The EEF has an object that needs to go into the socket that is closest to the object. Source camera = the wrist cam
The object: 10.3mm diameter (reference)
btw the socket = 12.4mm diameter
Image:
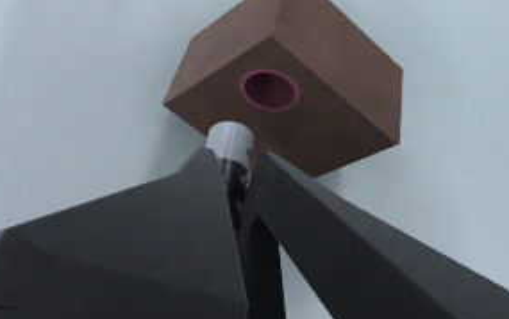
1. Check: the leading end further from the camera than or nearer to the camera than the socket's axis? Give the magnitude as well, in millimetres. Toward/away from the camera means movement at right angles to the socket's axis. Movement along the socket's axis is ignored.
further, 2.4 mm

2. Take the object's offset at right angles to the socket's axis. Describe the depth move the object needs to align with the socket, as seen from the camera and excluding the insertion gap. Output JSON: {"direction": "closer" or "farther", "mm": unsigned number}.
{"direction": "closer", "mm": 2.4}

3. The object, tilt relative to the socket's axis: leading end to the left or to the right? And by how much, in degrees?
left, 6°

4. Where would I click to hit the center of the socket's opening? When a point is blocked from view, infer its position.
(269, 90)

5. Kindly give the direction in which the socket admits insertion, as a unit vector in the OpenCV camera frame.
[0.21, -0.66, 0.72]

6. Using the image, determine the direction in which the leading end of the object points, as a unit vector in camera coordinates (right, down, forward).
[0.11, -0.69, 0.72]

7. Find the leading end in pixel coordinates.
(232, 132)

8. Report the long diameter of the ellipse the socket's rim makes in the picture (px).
52 px

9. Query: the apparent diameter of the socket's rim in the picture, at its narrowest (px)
34 px

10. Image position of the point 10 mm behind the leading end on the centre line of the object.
(225, 169)
